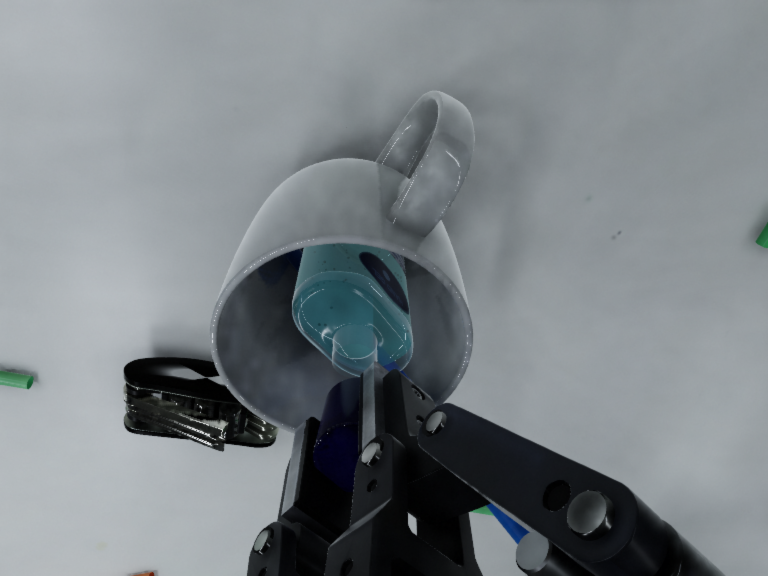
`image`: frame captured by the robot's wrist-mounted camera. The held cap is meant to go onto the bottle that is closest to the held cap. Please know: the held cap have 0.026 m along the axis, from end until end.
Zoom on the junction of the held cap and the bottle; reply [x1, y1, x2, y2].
[220, 240, 520, 540]
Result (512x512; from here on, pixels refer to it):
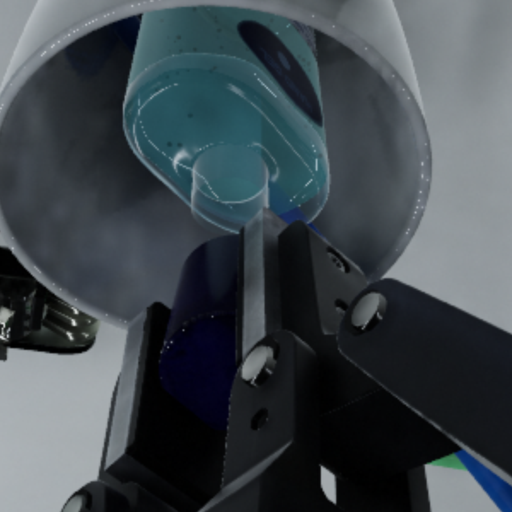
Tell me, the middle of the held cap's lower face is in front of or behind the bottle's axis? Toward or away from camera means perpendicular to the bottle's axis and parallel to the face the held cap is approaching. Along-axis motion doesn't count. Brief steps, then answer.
Leading end at [238, 286], bottle at [232, 173]
Gap along the axis ≈ 22.6 mm
Pushed straight on, it lands at [240, 204]
Its miss has a component of 31.2 px away from the viewer
Scale that way ≈ 3.72 px/mm
Offset = 31.2 / 3.72 = 8.4 mm
So: Behind
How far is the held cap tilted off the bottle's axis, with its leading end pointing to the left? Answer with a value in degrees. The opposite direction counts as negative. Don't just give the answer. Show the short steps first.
Leading end at [238, 286]
20 mm back along its center line: [231, 351]
If it were straight, that would be at [236, 373]
The difference has a component of 5.5 px to the left
At about 5.94 px/mm, that's 5.5 / 5.94 = 0.9 mm
Its rear end leans asin(0.9 / 20) = 3° that way, so its leading end points to the right
So: -3
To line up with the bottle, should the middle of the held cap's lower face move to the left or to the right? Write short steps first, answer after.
Leading end at [238, 286], bottle at [232, 173]
Gap along the axis ≈ 22.6 mm
Pushed straight on, it lands at [240, 204]
Its miss has a component of 8.9 px to the right
Scale that way ≈ 4.9 px/mm
Offset = 8.9 / 4.9 = 1.8 mm
So: Left
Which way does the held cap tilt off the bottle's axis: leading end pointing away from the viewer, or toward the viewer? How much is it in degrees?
Away, 14 degrees
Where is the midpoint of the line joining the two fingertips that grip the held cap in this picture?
[239, 303]
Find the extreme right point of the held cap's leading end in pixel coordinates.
[298, 288]
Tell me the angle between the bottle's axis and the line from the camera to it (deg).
40 degrees
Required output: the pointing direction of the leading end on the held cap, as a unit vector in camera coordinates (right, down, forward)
[0.02, -0.34, 0.94]
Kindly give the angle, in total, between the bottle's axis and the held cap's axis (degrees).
15 degrees
